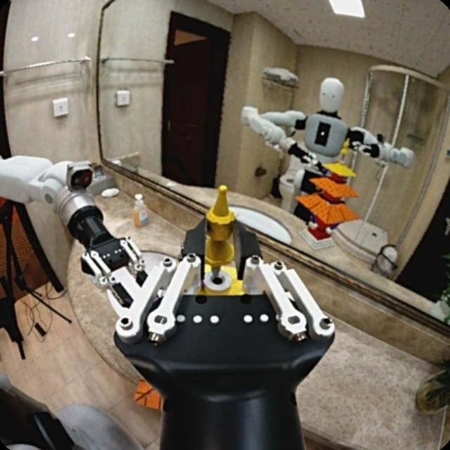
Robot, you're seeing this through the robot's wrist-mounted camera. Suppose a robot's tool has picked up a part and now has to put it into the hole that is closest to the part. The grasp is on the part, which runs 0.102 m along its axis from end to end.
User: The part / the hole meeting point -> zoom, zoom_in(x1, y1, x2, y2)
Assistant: zoom_in(170, 220, 270, 320)
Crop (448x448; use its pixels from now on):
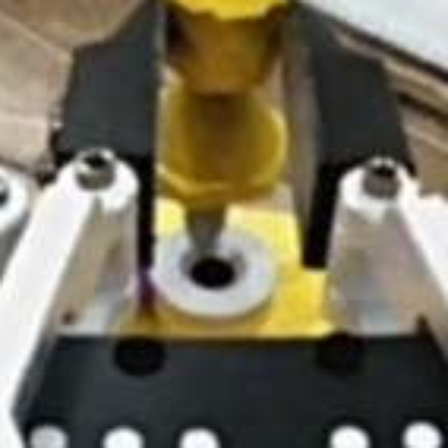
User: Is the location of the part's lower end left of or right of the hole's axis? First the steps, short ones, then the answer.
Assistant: Bottom at [202, 253], hole at [213, 265]
Gap along the axis ≈ 3.8 mm
Pushed straight in, it lands at [201, 264]
Its miss has a component of 12.5 px left
Scale that way ≈ 4.34 px/mm
Offset = 12.5 / 4.34 = 2.9 mm
Answer: left
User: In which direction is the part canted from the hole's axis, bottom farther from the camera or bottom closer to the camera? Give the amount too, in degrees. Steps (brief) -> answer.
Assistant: If it were straight, the part would be seen about 43° from end-on
It's seen about 39° from end-on
Its rear end leans 43 - 39 = 4° closer to the camera, so its bottom points farther from the camera
Answer: farther, 4°
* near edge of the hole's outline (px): [211, 289]
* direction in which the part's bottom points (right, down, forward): [-0.09, 0.79, 0.61]
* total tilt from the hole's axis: 4°
